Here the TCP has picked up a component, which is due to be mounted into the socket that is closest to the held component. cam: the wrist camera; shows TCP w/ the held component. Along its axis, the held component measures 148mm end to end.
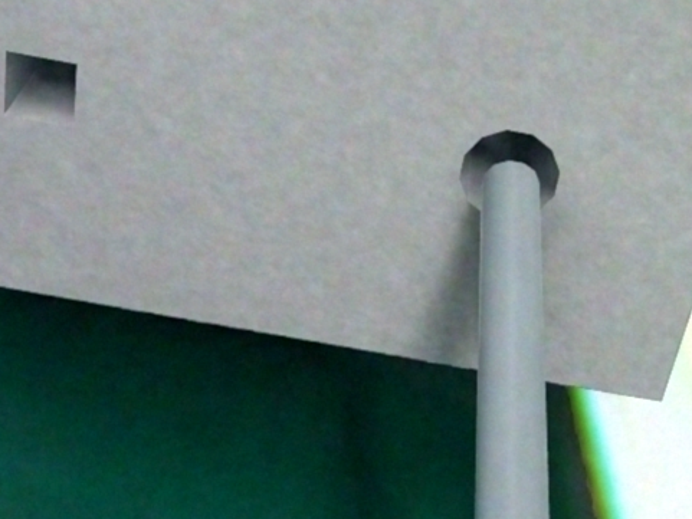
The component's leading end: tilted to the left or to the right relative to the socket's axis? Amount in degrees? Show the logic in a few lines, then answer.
Leading end at (510, 184)
30 mm back along its center line: (511, 360)
If it were straight, that would be at (512, 315)
The difference has a component of 2.6 px to the left
At about 9.58 px/mm, that's 2.6 / 9.58 = 0.3 mm
Its back end leans asin(0.3 / 30) = 1° that way, so its leading end points to the right
Answer: Right, 1°
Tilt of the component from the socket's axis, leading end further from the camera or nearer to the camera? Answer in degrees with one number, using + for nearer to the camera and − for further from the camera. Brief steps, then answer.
Leading end at (510, 184)
30 mm back along its center line: (511, 360)
If it were straight, that would be at (512, 315)
The difference has a component of 47.3 px further from the camera
At about 8.01 px/mm, that's 47.3 / 8.01 = 5.9 mm
Its back end leans asin(5.9 / 30) = 11° that way, so its leading end points nearer to the camera
Answer: 11
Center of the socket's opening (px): (509, 175)
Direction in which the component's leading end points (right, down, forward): [0.04, -0.69, 0.73]
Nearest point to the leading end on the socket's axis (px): (509, 183)
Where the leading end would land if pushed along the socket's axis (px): (510, 176)
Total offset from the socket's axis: 0.1 mm
